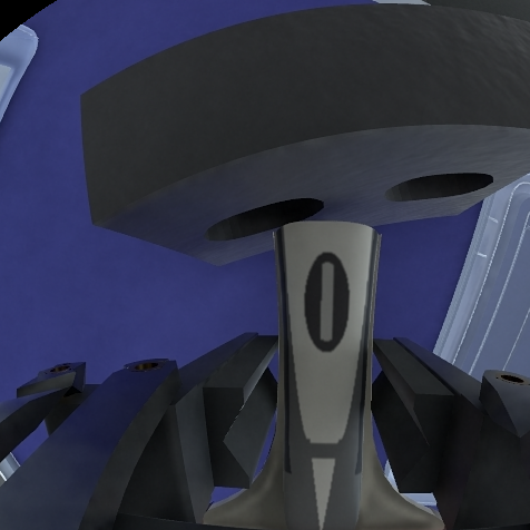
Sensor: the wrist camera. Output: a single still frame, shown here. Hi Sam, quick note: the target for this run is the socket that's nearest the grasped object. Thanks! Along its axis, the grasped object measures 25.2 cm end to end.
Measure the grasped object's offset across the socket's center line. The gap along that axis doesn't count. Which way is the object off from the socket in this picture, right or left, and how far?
Right, 18.5 mm
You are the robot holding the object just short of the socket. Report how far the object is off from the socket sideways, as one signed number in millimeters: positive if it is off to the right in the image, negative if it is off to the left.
+18.5 mm
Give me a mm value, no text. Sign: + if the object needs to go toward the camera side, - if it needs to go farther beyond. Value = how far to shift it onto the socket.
5.5
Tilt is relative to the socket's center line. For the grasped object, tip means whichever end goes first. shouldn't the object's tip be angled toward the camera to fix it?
yes
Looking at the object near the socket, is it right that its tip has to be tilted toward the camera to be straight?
Yes
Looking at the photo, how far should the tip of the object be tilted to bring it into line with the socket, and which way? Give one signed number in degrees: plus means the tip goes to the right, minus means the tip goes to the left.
-15°
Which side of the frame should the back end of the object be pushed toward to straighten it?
Right
